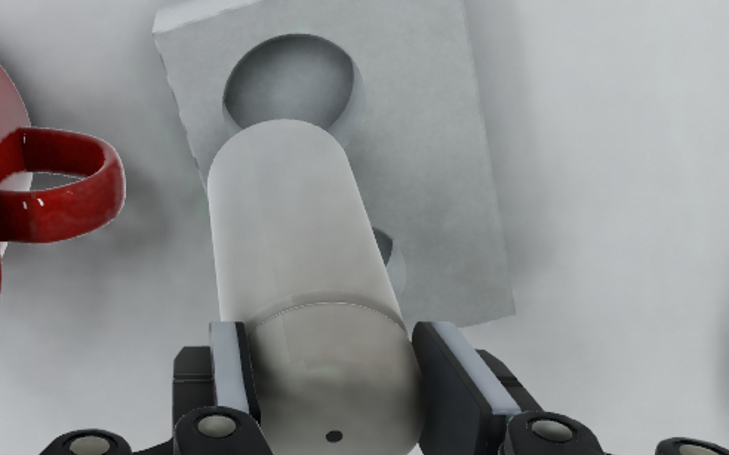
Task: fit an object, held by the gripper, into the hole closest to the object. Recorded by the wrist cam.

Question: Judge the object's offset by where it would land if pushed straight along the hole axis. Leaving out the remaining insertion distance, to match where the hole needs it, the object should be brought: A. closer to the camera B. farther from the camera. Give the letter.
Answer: A
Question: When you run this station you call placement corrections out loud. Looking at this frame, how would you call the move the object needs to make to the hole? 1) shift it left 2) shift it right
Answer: 2
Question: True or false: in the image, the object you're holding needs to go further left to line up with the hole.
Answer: False
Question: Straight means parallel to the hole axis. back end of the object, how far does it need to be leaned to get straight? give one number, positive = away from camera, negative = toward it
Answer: -11°
